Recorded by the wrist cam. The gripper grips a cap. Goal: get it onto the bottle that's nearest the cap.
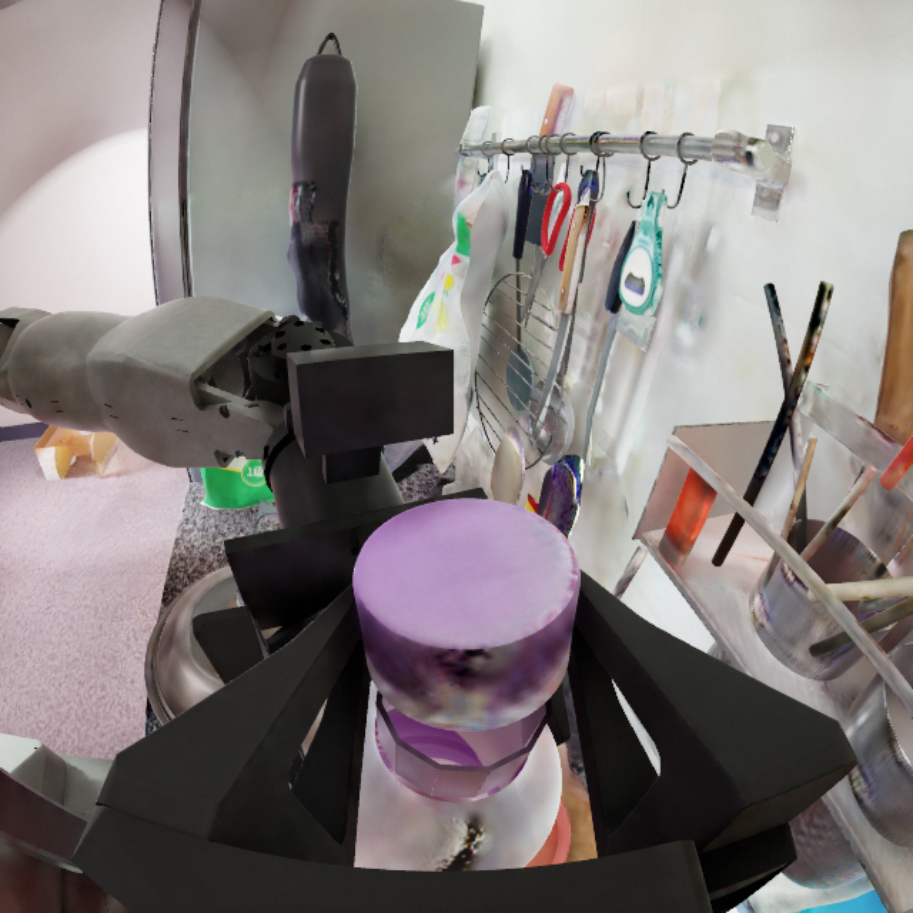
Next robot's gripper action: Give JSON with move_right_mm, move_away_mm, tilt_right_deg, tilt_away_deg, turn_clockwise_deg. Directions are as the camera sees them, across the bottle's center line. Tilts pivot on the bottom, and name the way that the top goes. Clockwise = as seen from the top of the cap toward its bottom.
{"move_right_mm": 2.4, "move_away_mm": -9.7, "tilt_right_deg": 8, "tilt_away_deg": -3, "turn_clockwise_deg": 0}
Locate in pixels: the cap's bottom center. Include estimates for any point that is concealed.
(467, 643)
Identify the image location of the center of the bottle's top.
(466, 691)
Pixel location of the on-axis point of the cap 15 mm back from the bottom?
(466, 602)
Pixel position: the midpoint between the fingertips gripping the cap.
(464, 594)
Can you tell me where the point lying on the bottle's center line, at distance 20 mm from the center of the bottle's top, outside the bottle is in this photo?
(477, 647)
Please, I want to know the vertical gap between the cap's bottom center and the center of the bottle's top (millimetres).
6.1 mm
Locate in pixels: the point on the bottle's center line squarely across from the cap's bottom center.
(469, 679)
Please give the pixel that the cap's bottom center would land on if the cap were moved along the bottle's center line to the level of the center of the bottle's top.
(464, 656)
